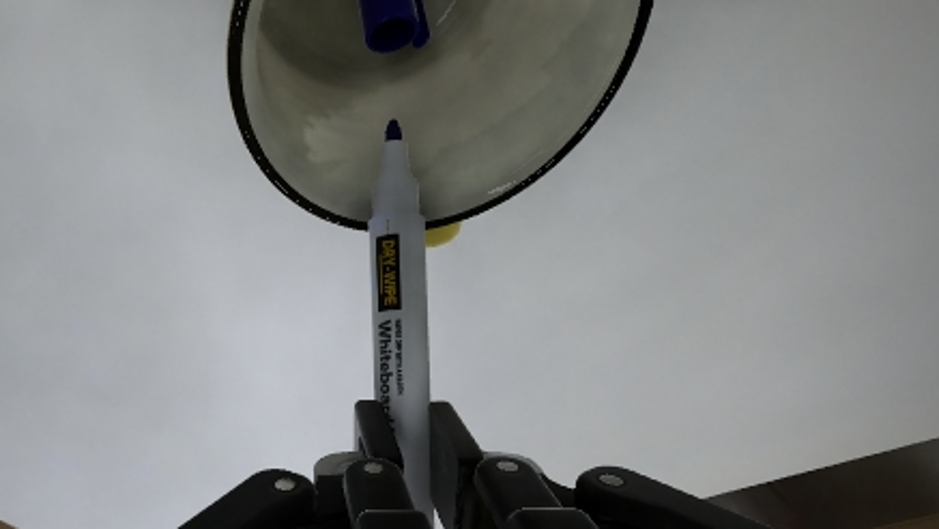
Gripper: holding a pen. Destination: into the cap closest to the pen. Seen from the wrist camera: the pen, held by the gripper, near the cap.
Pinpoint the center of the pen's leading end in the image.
(392, 119)

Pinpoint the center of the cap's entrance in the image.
(392, 34)

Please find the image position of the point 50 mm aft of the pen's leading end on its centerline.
(399, 299)

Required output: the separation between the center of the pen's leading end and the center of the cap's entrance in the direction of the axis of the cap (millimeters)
26.9 mm

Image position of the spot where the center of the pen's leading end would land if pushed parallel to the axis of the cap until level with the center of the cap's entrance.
(376, 31)

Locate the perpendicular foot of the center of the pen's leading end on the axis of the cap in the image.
(409, 121)

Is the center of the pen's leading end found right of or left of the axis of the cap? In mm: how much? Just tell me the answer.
Left, 4.2 mm

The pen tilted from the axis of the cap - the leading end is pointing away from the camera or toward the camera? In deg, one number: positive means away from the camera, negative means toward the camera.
-3

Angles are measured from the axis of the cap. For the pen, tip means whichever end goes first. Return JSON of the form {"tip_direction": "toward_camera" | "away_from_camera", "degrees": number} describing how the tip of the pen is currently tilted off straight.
{"tip_direction": "toward_camera", "degrees": 3}

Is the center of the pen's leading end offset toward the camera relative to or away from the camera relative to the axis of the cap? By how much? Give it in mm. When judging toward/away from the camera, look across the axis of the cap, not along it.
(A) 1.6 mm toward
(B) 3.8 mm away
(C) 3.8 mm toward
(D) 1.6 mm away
C

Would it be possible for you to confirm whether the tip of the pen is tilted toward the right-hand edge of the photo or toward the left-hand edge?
It is tilted toward the right-hand edge.
